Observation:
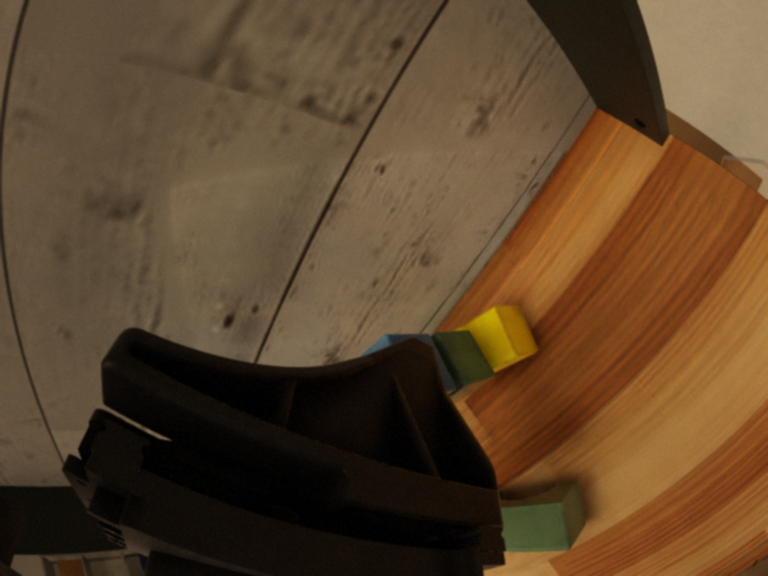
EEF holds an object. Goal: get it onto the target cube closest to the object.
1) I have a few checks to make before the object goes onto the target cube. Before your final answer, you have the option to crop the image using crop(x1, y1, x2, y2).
crop(360, 310, 500, 450)
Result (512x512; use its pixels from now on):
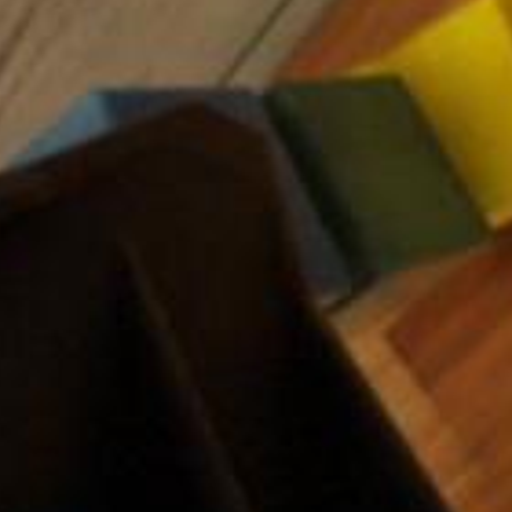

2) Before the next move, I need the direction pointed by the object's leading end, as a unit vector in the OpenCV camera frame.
[0.71, 0.09, 0.70]

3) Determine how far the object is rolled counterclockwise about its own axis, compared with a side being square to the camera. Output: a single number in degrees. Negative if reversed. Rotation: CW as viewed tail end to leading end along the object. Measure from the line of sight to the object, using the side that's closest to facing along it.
22

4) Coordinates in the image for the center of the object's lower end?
(228, 238)

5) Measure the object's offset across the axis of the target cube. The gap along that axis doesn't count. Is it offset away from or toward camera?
Away

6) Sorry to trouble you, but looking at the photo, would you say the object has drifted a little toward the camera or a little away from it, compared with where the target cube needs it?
away

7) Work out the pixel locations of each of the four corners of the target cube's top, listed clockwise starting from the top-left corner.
(141, 195), (276, 76), (388, 275), (235, 381)

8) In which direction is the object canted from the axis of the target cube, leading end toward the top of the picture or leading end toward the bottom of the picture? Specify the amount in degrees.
2 degrees down

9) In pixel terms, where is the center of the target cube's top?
(256, 233)

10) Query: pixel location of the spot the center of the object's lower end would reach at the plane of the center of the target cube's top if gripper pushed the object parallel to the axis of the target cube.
(246, 235)

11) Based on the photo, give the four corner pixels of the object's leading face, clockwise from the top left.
(115, 195), (254, 82), (358, 287), (202, 386)
